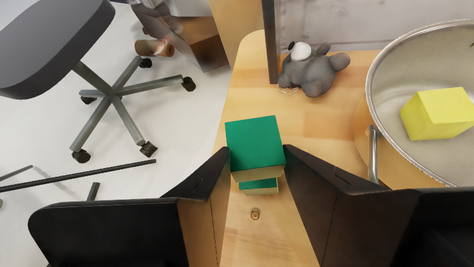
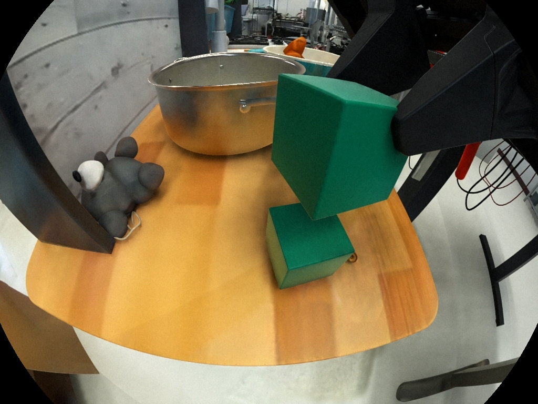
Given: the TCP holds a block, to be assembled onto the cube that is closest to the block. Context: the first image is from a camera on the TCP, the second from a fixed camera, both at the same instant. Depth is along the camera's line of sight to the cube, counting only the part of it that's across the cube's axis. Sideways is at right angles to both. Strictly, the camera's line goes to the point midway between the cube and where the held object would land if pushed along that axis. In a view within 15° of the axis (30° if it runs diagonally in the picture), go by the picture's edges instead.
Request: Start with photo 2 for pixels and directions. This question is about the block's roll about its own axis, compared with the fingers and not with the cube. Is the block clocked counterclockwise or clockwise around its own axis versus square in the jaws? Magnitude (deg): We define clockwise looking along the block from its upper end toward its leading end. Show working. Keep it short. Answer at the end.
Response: Across its leading end, its midline runs from (287, 185) to (360, 173)
Square in the fingers, that would run from (286, 183) to (362, 175)
So it's rolled about 5° counterclockwise
So: 5 degrees counterclockwise
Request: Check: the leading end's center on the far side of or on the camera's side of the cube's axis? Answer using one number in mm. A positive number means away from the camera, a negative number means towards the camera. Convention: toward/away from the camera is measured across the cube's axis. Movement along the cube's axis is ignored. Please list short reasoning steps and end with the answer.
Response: Photo 2: leading end at (328, 178), cube at (311, 229)
Photo 1: leading end at (254, 158), cube at (256, 169)
Let g be the gap along the axis, d the offset away from photo 2's camera, and s the offset to the right in photo 2
s ≈ -1.3 mm
In photo 2 it looks 16.8 mm out along the axis: 0.58 g + 0.82 d + 0.01 s = 16.8
In photo 1 it looks 7.1 mm out along the axis: 0.31 g - 0.85 d - 0.43 s = 7.1
Solving: g = 26.3 mm, d = 1.9 mm
So: +1.9
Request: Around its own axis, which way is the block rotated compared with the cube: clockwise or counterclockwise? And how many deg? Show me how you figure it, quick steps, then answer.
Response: Across its leading end, its midline runs from (287, 185) to (360, 173)
Matched to the cube, that would run from (286, 182) to (363, 175)
So it's rolled about 6° counterclockwise
So: 6 degrees counterclockwise
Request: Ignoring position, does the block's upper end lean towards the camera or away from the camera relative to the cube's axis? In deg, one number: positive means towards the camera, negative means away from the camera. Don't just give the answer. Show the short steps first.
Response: Leading end at (328, 178)
20 mm back along its center line: (344, 120)
If it were straight, that would be at (348, 124)
The difference has a component of 3.5 px away from the camera
At about 1.45 px/mm, that's 3.5 / 1.45 = 2.4 mm
Its upper end leans asin(2.4 / 20) = 7° that way, so its leading end points towards the camera
So: -7
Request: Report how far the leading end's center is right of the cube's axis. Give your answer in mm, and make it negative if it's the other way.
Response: -1.3
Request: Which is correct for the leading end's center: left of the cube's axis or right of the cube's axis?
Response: Left
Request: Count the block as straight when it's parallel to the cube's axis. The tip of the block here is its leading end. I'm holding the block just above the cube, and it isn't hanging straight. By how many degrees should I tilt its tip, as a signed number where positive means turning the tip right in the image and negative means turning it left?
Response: -4°
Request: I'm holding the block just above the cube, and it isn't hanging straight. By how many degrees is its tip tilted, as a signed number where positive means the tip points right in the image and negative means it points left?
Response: 4°
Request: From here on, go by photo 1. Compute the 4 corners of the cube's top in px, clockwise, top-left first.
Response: (237, 153), (273, 150), (277, 187), (238, 189)
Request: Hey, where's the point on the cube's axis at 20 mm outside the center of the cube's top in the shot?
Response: (252, 161)
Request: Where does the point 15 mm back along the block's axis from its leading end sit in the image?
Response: (254, 150)
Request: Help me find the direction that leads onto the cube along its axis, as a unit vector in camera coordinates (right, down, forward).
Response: [0.23, 0.44, 0.87]
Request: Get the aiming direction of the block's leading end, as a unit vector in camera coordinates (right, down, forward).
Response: [0.09, 0.43, 0.90]
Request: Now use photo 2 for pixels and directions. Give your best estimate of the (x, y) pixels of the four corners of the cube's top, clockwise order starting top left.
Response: (268, 206), (328, 197), (356, 251), (288, 270)
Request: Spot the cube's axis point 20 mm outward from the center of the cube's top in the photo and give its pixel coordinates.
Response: (325, 197)
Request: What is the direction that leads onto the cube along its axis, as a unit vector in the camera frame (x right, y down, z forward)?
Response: [-0.07, 0.63, 0.77]
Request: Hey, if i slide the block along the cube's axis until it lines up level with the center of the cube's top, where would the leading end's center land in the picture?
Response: (310, 224)
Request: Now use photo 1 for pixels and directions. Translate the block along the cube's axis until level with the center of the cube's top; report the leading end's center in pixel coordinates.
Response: (259, 169)
